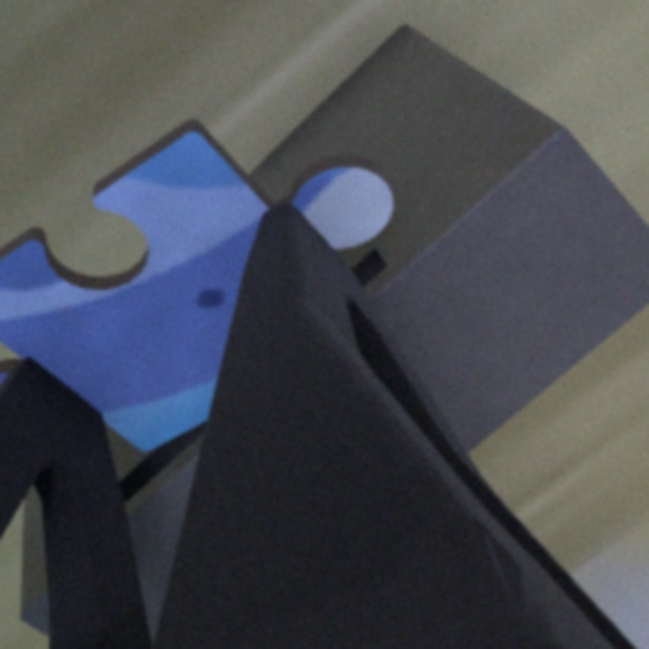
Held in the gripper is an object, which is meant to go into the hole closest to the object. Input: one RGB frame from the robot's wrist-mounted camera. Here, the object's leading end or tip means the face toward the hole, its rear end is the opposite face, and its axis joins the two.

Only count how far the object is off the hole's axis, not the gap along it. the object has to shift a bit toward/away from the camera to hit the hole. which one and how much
away, 14.8 mm
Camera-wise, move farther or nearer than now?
Farther
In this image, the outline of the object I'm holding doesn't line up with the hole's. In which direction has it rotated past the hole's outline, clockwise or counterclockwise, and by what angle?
Clockwise, 15°.
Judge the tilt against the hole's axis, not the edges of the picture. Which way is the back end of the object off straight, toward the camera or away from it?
Toward the camera, by 9°.
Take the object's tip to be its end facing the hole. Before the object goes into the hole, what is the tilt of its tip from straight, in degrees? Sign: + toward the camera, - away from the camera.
-9°
